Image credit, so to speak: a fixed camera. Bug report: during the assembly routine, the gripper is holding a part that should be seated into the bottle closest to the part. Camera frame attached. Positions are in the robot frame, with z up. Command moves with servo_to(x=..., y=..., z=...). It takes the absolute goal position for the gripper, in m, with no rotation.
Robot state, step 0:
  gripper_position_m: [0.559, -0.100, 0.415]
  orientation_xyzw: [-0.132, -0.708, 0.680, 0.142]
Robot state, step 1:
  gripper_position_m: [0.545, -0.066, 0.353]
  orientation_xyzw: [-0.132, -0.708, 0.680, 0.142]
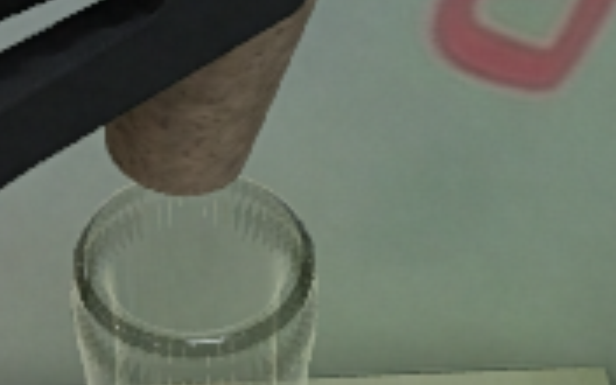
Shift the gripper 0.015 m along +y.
servo_to(x=0.545, y=-0.051, z=0.353)
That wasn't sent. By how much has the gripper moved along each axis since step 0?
[-0.014, 0.034, -0.062]
